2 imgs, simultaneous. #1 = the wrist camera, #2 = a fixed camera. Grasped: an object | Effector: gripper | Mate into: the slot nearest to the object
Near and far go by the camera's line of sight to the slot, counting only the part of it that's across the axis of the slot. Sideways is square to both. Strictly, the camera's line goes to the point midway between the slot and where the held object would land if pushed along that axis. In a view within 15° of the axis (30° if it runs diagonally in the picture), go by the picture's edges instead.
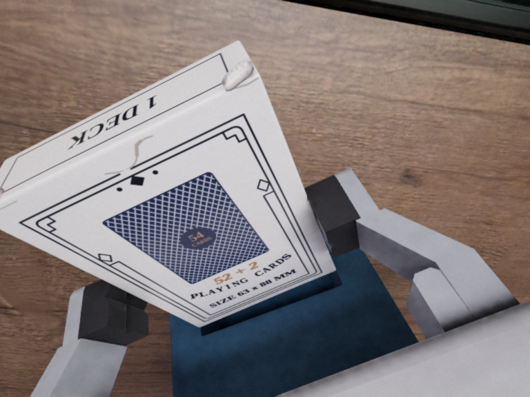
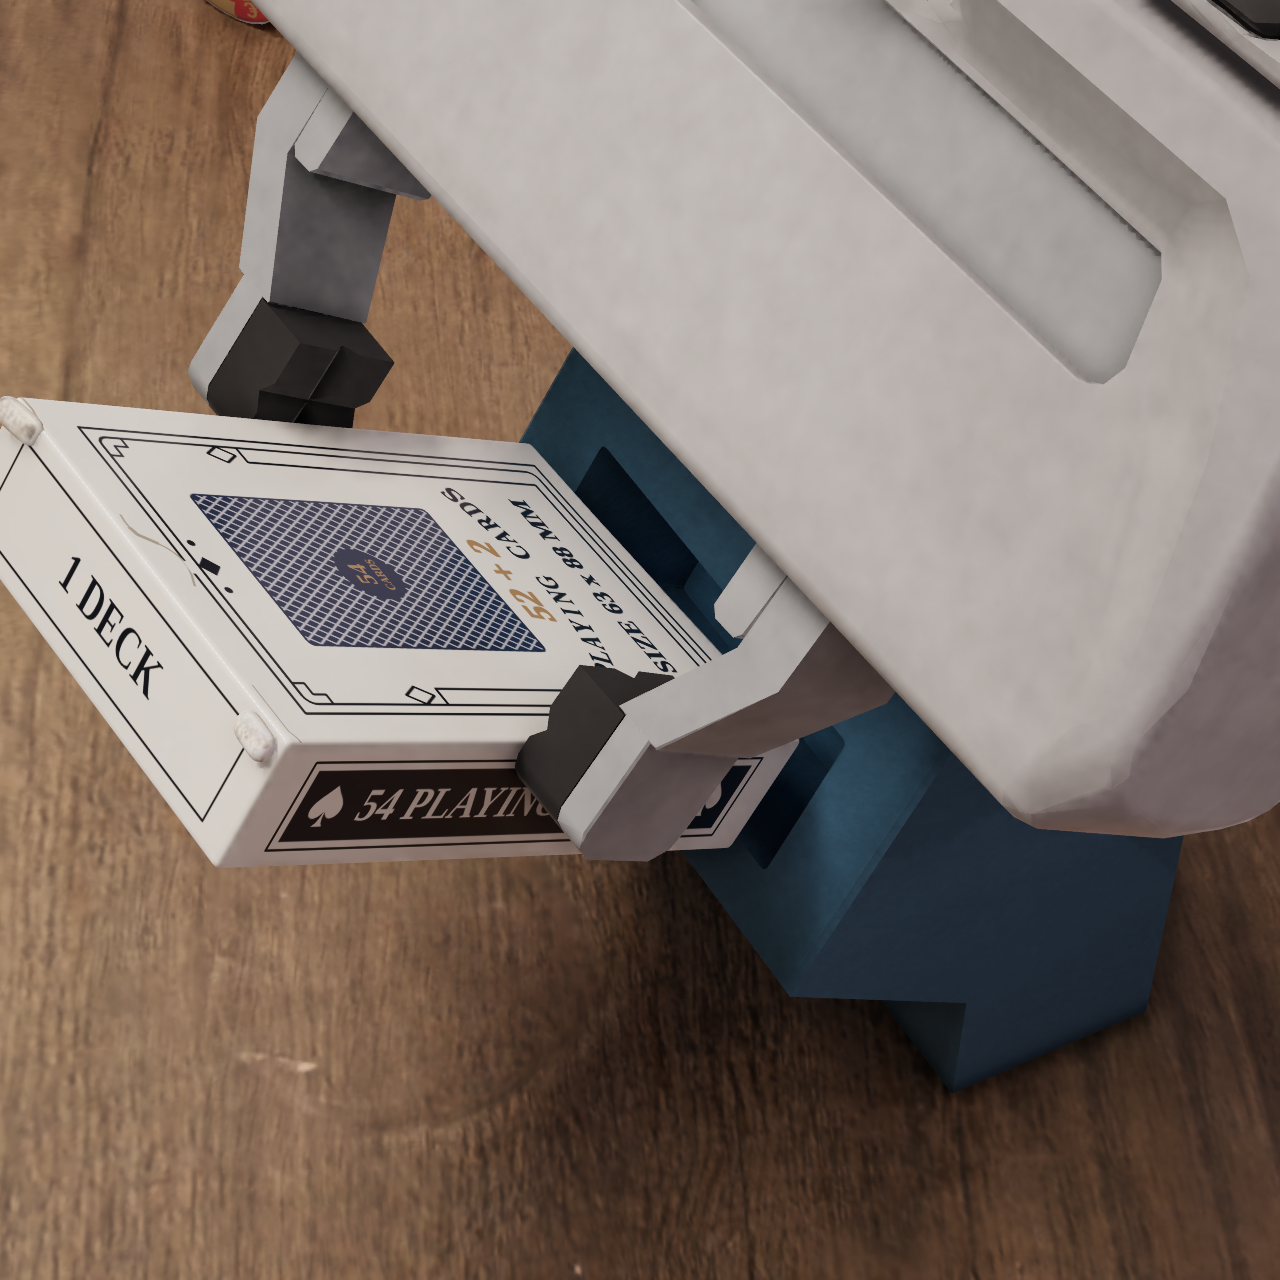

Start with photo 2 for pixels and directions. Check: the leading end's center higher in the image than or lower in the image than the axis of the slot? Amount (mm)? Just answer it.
Higher, 0.4 mm
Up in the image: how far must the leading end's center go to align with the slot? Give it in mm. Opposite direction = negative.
-0.4
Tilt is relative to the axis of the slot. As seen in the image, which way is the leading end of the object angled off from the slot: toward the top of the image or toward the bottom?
top
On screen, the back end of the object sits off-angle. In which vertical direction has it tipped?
Down
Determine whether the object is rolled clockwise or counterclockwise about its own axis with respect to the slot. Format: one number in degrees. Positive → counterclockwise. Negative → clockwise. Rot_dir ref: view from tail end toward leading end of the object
-0.9
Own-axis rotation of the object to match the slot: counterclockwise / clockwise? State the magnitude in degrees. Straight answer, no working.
Counterclockwise, 0.9 degrees
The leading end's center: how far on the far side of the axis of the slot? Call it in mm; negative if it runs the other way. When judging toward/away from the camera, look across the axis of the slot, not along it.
-0.6
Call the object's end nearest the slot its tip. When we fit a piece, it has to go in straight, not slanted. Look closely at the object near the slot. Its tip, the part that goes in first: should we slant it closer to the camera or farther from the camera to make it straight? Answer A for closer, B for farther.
A
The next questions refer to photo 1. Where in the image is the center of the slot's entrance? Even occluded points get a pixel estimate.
(266, 288)
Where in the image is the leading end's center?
(260, 280)
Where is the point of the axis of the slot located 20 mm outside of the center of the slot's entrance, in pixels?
(255, 268)
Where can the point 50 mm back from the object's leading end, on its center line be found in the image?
(204, 221)
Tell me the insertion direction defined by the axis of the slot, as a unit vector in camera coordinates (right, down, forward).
[0.22, 0.64, 0.74]
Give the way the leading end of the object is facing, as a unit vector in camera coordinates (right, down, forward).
[0.34, 0.58, 0.74]
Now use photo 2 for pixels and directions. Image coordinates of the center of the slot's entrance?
(681, 650)
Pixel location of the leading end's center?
(629, 640)
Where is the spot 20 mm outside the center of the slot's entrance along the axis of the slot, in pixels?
(571, 636)
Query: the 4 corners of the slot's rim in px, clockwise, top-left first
(603, 443), (847, 743), (764, 871), (531, 566)
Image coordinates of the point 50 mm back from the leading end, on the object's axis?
(360, 632)
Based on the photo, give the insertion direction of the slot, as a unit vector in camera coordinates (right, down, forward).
[0.74, 0.10, 0.67]
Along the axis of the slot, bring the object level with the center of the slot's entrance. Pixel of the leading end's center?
(684, 647)
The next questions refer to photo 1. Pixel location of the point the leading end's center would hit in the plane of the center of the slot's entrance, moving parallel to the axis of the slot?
(265, 289)
